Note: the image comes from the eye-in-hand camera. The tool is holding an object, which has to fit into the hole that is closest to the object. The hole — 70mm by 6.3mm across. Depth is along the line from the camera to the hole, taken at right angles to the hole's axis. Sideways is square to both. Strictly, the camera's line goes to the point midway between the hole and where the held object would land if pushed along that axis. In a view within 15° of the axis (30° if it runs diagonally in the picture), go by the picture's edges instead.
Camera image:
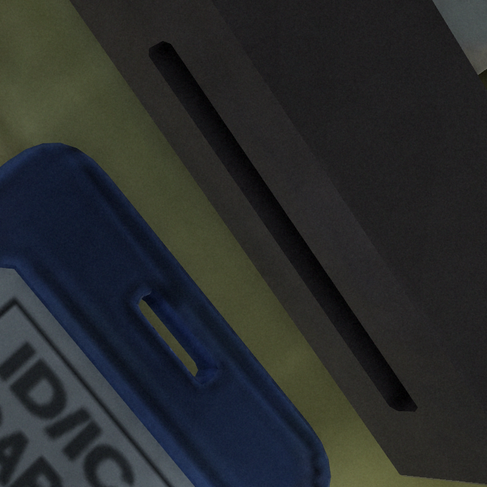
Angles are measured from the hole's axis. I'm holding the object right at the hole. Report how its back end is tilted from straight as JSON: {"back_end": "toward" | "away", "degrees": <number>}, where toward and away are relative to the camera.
{"back_end": "away", "degrees": 4}

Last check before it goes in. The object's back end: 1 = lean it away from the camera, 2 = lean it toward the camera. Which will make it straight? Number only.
2

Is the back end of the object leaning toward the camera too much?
No

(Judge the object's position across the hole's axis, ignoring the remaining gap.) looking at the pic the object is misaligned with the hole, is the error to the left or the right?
to the left

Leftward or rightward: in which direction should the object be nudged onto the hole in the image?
Rightward

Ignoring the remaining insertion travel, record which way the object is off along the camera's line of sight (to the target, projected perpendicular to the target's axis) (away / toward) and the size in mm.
Away, 3.9 mm

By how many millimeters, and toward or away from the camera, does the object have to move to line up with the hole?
3.9 mm toward the camera.

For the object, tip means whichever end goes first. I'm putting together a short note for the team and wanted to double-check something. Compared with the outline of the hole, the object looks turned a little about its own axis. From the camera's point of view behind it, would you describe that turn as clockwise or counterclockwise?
Counterclockwise

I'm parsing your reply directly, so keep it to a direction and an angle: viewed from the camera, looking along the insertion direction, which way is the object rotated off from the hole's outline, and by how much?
counterclockwise 7°

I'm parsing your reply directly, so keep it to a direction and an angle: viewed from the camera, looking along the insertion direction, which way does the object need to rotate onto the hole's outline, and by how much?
clockwise 7°
